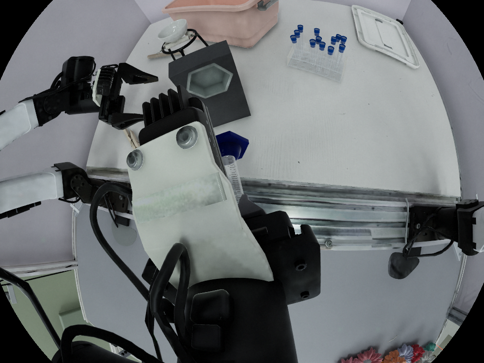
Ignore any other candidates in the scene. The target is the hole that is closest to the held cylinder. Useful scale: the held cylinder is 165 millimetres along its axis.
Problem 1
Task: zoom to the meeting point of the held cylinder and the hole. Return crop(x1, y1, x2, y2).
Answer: crop(140, 30, 310, 200)
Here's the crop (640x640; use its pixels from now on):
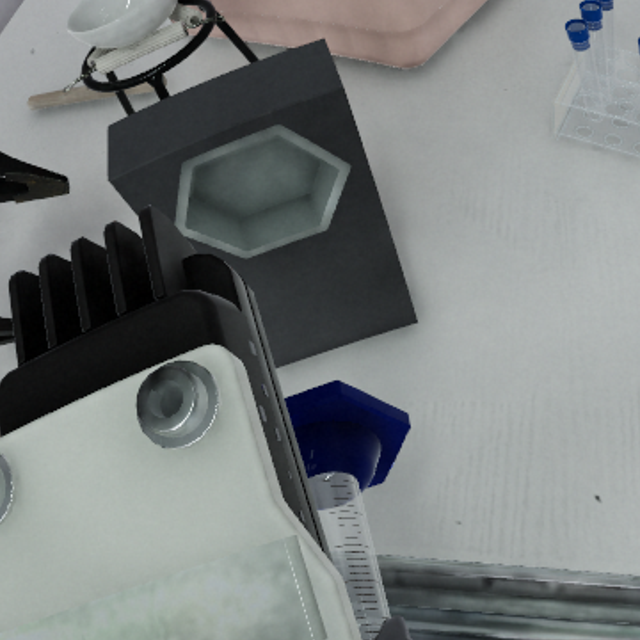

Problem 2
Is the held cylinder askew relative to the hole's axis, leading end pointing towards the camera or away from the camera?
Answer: Away

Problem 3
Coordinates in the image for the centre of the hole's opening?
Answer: (260, 197)

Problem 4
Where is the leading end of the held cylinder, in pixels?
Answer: (316, 444)

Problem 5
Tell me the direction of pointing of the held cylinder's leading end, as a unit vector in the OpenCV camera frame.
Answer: [-0.22, -0.89, 0.40]

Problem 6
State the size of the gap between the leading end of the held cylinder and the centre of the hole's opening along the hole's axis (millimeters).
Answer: 109.3

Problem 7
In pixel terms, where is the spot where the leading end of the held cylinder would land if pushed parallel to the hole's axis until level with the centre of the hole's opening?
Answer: (261, 196)
